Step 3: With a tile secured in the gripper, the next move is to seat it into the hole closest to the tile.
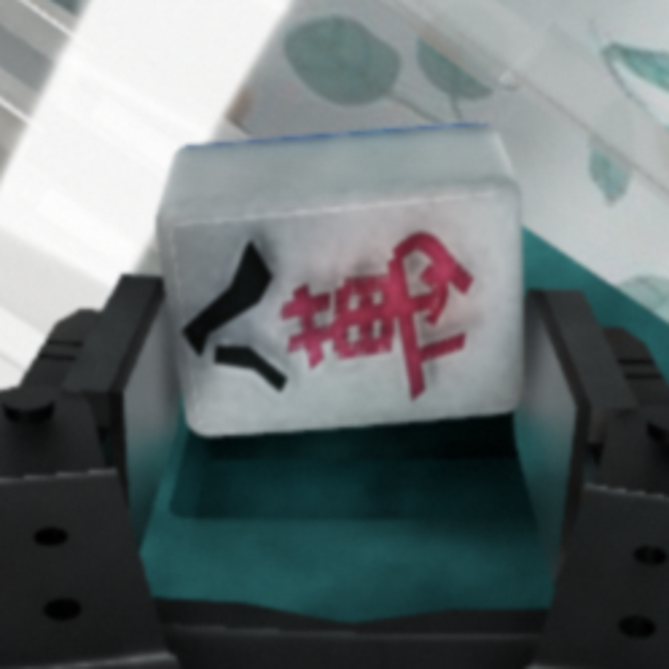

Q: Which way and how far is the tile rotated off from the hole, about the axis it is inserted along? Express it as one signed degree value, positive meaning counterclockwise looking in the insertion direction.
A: +5°
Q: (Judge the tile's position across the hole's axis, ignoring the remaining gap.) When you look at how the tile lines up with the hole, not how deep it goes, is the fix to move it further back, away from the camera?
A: No
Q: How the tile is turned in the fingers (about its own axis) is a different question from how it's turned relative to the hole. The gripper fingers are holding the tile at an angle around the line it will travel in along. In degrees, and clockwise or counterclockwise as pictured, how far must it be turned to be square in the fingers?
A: 2 degrees, clockwise
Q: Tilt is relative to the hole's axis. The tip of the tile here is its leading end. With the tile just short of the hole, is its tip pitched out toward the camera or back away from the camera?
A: Out toward the camera
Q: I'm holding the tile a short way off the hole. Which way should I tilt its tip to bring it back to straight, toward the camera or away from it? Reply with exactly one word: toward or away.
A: away
